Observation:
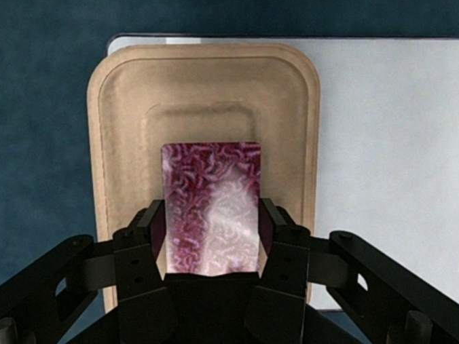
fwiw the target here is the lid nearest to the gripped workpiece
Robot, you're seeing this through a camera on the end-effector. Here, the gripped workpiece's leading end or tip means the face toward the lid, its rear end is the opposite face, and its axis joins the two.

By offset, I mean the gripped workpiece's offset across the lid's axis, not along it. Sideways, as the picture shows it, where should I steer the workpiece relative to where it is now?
Further left
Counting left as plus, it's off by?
-6.2 mm
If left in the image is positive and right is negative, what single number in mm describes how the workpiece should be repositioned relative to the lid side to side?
+6.2 mm
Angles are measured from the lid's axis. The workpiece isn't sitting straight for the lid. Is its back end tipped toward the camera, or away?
Away
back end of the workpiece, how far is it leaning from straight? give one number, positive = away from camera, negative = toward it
+2°
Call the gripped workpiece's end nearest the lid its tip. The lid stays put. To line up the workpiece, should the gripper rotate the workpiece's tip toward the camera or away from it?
Rotate the tip 2° away from the camera.
